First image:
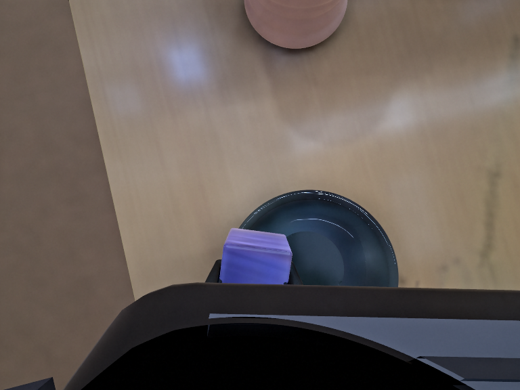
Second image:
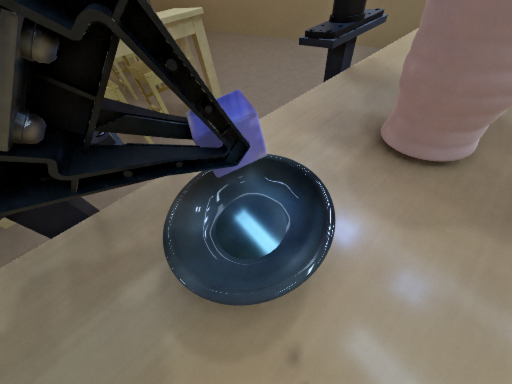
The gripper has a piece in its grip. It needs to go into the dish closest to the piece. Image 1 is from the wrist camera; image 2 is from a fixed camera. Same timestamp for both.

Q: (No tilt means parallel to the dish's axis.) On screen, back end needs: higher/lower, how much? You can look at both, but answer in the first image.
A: Higher, 7.9°
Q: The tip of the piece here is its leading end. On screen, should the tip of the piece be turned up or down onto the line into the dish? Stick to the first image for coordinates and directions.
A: down
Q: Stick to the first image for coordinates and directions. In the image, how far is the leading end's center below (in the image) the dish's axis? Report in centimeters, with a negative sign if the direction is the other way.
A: -1.06
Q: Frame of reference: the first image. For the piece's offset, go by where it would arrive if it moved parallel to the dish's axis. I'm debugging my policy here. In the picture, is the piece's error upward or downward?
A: Upward
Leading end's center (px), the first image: (254, 261)
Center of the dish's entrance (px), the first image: (310, 277)
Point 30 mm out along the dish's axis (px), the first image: (322, 295)
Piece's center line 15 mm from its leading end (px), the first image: (253, 273)
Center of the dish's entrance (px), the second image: (245, 206)
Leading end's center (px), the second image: (236, 153)
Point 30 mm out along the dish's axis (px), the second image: (233, 166)
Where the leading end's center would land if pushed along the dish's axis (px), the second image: (240, 168)
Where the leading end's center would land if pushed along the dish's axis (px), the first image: (255, 256)
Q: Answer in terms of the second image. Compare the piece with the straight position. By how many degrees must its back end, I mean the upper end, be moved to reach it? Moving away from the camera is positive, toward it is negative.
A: +3.1°
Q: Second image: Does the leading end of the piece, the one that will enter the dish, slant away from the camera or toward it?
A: away
